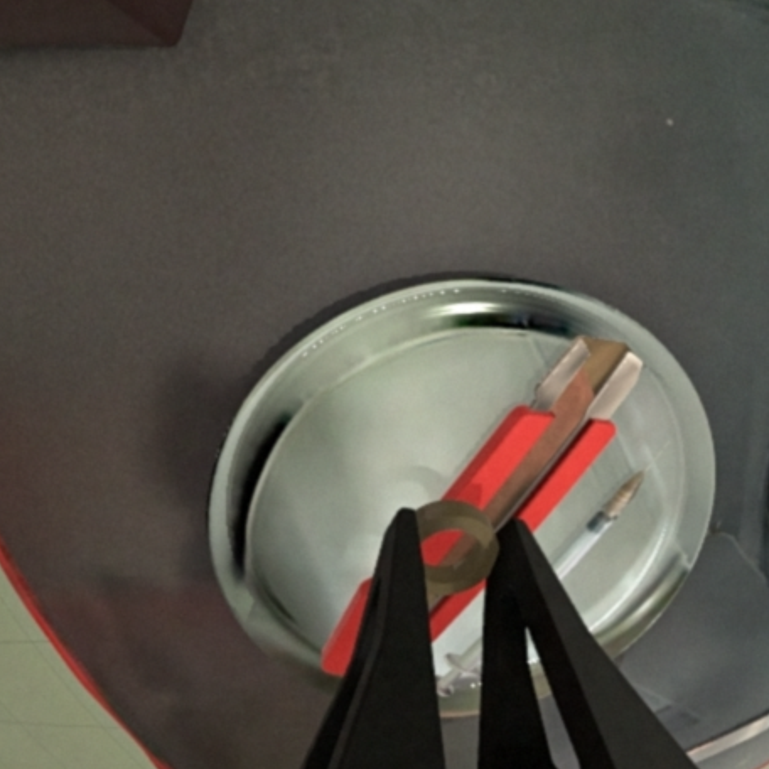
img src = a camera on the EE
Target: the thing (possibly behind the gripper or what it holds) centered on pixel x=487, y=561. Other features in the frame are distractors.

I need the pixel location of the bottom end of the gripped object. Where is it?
(444, 539)

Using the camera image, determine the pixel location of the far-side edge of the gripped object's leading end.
(457, 574)

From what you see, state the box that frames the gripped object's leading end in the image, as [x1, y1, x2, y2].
[395, 498, 492, 577]

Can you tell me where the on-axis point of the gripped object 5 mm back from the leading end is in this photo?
(447, 552)

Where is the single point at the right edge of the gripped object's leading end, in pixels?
(491, 524)

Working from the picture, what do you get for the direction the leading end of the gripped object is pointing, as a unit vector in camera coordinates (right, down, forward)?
[-0.18, -0.38, 0.91]

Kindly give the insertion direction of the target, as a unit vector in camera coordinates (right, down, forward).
[-0.20, -0.38, 0.90]

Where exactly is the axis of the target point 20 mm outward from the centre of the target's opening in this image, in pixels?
(506, 609)

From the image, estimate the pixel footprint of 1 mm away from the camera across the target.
2.5

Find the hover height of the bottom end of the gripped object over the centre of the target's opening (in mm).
12 mm

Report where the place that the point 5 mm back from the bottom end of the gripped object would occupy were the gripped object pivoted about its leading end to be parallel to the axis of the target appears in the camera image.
(448, 552)

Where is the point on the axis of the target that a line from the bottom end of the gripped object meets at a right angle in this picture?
(498, 589)

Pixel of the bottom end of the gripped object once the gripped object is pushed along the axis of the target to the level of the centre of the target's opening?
(436, 512)

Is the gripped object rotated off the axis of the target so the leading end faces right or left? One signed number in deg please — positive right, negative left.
1

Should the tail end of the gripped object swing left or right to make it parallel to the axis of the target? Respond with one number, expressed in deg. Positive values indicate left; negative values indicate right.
-1

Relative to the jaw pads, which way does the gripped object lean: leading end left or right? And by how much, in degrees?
right, 2°

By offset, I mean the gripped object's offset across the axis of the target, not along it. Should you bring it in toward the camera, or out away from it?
Out away from it

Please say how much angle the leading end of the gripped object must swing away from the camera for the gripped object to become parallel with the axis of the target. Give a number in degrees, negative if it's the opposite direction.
-1
